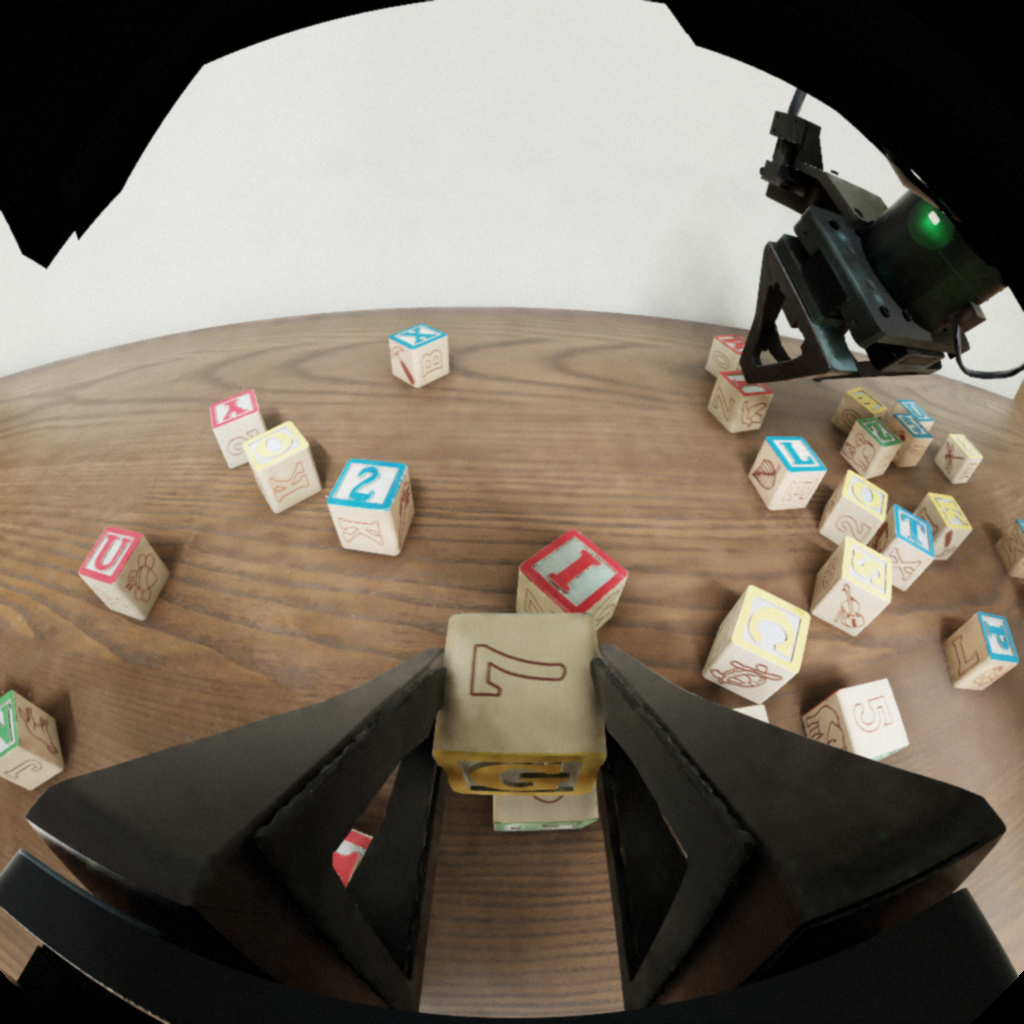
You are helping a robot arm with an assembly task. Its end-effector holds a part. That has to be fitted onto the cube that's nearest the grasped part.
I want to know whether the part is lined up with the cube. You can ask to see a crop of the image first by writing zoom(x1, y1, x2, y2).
zoom(370, 640, 640, 910)
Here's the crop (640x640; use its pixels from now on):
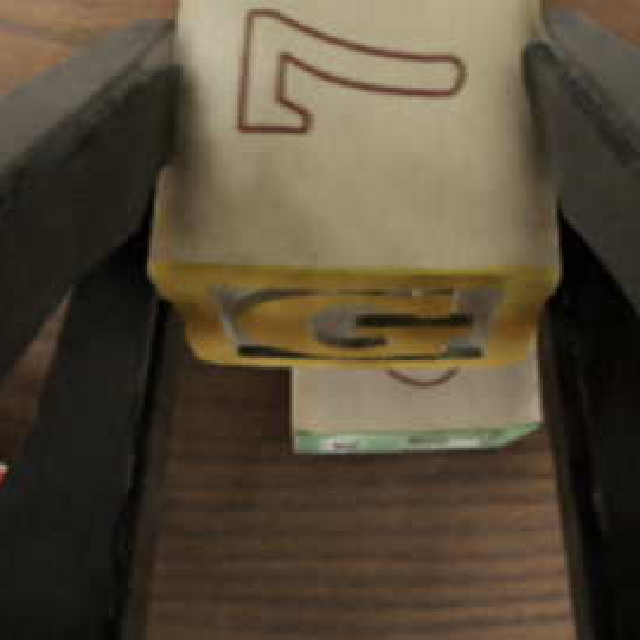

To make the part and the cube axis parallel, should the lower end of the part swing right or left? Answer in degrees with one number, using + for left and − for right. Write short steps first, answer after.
Lower end at (362, 226)
30 mm back along its center line: (356, 91)
If it were straight, that would be at (385, 119)
The difference has a component of 28.8 px left
At about 13.04 px/mm, that's 28.8 / 13.04 = 2.2 mm
Its rear end leans asin(2.2 / 30) = 4° that way, so its lower end points right
Final answer: 4

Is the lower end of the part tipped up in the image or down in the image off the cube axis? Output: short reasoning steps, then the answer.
Lower end at (362, 226)
30 mm back along its center line: (356, 91)
If it were straight, that would be at (385, 119)
The difference has a component of 28.7 px up in the image
At about 11.83 px/mm, that's 28.7 / 11.83 = 2.4 mm
Its rear end leans asin(2.4 / 30) = 5° that way, so its lower end points down in the image
Final answer: down

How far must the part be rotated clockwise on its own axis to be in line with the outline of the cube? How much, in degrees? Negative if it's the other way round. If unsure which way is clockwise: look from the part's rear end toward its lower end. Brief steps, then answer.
Across its lower end, its midline runs from (214, 222) to (511, 224)
Matched to the cube, that would run from (214, 228) to (511, 218)
So it's rolled about 2° clockwise
Final answer: -2

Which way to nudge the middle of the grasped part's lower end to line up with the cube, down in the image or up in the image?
down

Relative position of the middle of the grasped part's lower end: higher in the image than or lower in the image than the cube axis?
higher

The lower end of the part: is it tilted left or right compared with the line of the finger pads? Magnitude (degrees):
left, 1 degree

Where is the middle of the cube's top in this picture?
(416, 315)

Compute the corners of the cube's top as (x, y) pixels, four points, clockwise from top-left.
(296, 202), (523, 197), (542, 425), (297, 435)

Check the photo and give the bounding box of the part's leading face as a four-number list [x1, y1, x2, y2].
[202, 93, 518, 367]

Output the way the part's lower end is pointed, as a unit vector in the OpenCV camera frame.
[0.04, 0.74, 0.67]

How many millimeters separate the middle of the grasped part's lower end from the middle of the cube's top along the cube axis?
Hard to tell from nearly end-on: roughly 15 to 31 mm. A side view would help.

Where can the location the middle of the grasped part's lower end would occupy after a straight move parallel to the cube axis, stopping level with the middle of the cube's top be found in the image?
(349, 287)
